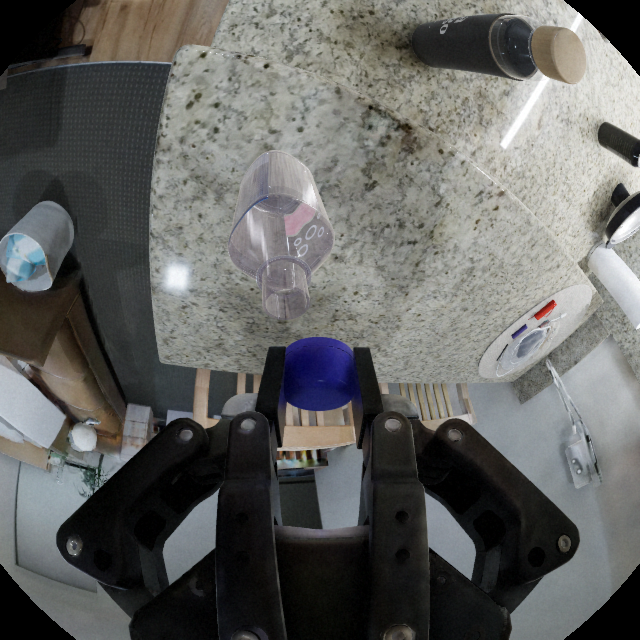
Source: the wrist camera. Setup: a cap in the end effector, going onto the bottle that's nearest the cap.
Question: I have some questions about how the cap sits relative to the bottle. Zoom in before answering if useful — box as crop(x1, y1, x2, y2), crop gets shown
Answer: crop(170, 250, 390, 470)
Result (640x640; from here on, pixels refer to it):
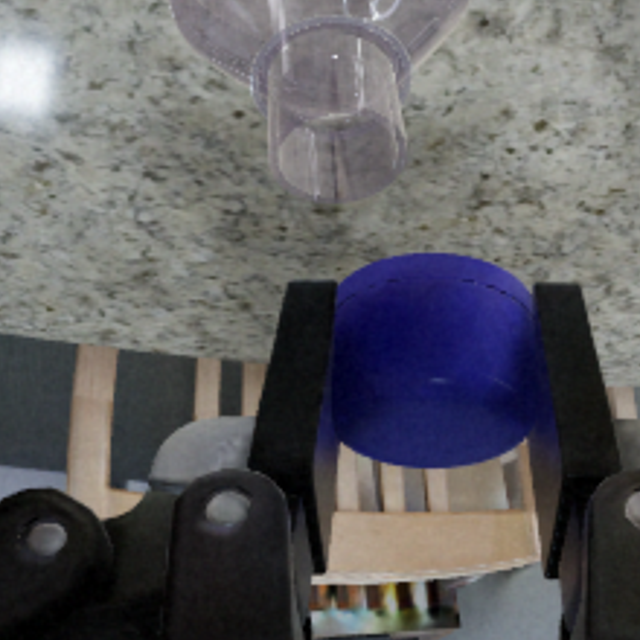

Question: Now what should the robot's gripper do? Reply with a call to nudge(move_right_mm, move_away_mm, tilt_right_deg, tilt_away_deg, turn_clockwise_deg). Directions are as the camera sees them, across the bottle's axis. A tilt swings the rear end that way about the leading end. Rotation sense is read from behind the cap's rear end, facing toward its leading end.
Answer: nudge(-11.6, 4.7, 9, 1, 0)

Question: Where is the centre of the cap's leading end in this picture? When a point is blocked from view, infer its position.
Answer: (431, 312)

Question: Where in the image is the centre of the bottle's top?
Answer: (338, 157)

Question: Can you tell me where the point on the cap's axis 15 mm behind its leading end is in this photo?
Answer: (431, 404)

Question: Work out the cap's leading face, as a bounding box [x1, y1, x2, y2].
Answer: [329, 251, 534, 362]

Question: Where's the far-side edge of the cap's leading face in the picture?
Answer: (434, 362)

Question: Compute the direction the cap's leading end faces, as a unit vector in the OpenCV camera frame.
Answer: [0.00, -0.76, 0.65]

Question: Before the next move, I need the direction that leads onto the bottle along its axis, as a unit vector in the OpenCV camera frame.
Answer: [-0.15, -0.76, 0.64]

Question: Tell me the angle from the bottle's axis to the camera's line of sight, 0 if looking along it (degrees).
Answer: 46°

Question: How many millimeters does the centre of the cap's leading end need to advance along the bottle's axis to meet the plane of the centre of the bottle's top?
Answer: 38 mm

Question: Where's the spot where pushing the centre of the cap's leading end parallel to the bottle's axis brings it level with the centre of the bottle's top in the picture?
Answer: (400, 131)
